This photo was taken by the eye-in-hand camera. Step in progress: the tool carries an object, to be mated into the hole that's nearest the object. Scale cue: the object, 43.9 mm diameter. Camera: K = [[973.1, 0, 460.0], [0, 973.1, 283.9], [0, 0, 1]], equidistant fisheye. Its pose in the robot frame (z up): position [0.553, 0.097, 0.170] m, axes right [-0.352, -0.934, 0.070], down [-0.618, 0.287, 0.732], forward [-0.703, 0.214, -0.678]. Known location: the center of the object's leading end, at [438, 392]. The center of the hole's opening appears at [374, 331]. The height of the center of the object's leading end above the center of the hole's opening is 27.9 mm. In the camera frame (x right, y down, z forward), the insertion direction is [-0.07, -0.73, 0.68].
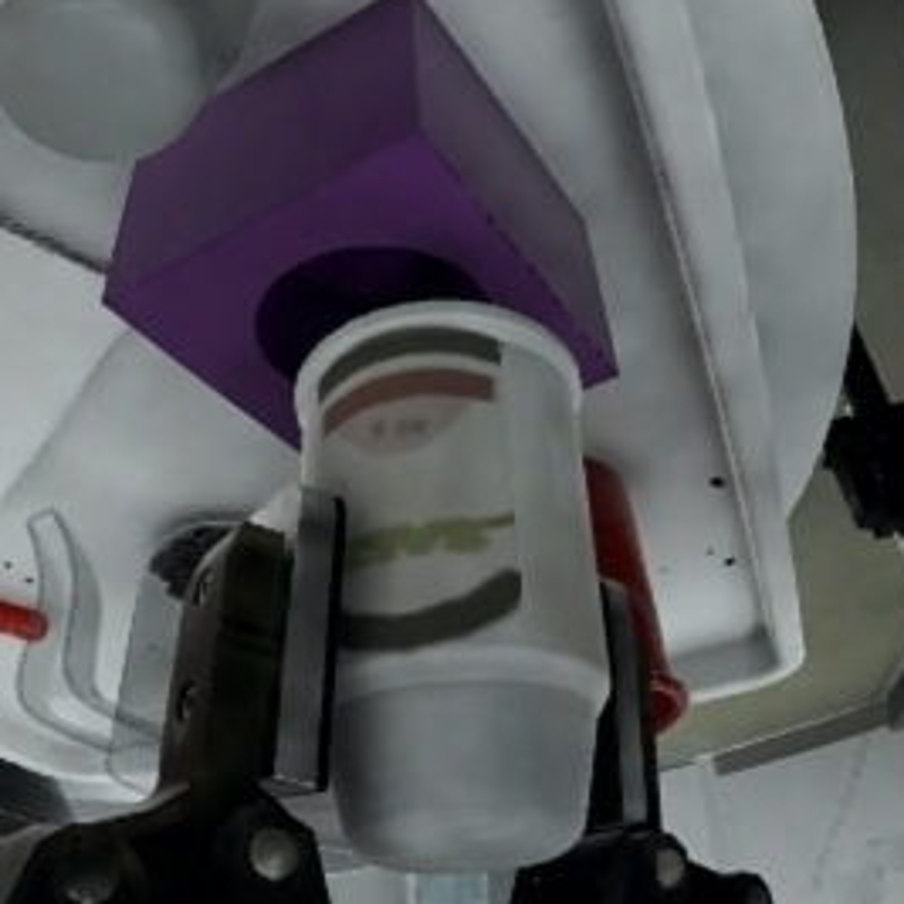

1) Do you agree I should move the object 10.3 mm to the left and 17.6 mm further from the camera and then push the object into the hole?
Yes. It's already straight, so go ahead.
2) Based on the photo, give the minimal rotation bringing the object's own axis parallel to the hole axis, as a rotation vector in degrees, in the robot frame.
[0, -1, 0]
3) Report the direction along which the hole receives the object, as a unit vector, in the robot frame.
[0.00, 0.00, -1.00]
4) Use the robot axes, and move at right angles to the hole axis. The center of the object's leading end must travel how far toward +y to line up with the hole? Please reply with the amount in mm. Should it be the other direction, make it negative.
16.1
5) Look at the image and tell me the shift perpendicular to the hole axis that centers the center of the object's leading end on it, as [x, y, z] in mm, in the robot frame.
[-12.6, 16.1, 0.0]
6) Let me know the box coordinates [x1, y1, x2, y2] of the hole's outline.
[254, 246, 495, 401]
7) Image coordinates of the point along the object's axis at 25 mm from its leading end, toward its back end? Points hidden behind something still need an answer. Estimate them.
[446, 534]
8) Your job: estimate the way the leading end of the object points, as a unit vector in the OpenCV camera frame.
[-0.06, -0.72, 0.69]
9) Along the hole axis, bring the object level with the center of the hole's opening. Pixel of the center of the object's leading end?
[429, 263]
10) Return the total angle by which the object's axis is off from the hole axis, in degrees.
1°
